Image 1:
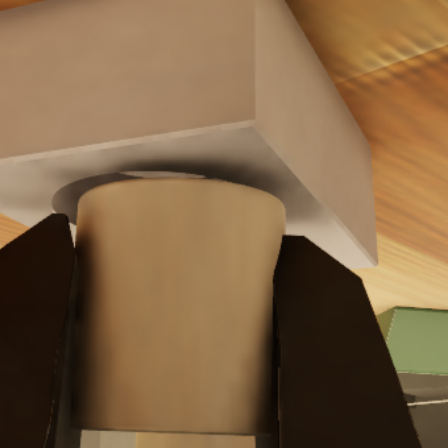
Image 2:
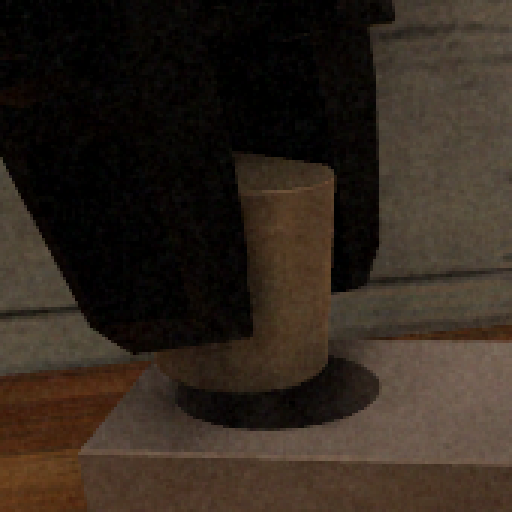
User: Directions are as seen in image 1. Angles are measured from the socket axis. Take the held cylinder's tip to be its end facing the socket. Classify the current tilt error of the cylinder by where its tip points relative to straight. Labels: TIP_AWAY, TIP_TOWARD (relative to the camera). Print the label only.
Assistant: TIP_TOWARD
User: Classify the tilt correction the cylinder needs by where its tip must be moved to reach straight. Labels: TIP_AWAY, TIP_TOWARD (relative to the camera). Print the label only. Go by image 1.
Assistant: TIP_AWAY
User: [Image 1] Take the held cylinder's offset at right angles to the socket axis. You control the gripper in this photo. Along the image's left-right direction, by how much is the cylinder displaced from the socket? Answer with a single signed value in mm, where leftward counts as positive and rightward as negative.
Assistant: -2.9 mm
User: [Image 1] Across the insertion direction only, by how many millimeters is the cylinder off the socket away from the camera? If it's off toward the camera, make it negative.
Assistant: -9.2 mm
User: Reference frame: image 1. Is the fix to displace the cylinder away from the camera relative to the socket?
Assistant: Yes
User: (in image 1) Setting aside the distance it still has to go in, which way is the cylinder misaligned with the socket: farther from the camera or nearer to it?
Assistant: Nearer
